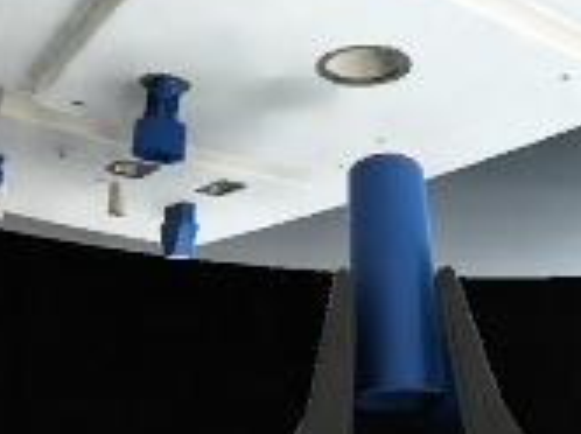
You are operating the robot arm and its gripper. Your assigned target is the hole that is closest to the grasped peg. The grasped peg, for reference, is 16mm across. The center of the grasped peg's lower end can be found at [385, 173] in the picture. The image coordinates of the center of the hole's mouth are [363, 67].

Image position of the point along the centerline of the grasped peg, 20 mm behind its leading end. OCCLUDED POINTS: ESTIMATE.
[390, 257]
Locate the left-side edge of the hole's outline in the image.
[325, 68]
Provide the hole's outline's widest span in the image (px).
76
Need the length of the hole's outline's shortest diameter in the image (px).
32
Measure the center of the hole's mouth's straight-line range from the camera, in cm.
15.0 cm
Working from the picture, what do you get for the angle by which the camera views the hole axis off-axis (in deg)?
65
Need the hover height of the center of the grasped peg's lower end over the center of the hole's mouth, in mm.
25.1
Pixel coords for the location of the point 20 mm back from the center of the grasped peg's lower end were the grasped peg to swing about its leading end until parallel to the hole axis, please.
[388, 266]
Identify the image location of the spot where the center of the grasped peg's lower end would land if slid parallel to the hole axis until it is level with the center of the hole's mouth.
[380, 66]
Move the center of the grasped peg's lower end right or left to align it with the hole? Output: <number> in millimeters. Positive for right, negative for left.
-3.8
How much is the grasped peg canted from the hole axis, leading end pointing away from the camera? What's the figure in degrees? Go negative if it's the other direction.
18
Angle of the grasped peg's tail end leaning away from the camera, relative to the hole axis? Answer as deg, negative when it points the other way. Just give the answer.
-18
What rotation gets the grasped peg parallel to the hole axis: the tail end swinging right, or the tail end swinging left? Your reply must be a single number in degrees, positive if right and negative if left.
-1
